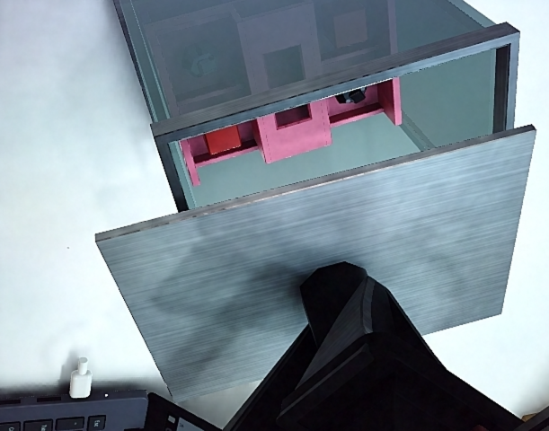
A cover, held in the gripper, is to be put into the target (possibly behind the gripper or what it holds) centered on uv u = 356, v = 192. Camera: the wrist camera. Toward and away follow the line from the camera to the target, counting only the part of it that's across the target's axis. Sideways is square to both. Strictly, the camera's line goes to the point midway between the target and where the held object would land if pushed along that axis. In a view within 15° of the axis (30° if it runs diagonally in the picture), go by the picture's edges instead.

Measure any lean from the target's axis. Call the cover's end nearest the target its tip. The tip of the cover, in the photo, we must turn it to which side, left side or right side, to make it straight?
left
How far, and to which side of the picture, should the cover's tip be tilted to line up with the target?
7° to the left
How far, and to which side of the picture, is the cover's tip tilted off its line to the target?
7° to the right
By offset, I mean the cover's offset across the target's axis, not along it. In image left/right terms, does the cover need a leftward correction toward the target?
No
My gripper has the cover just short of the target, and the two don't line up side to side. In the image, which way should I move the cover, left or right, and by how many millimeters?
Right, 20 mm
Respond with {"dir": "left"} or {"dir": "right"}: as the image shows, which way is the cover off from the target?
{"dir": "left"}
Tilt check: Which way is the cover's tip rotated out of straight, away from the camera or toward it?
The tip is rotated 6° toward the camera.
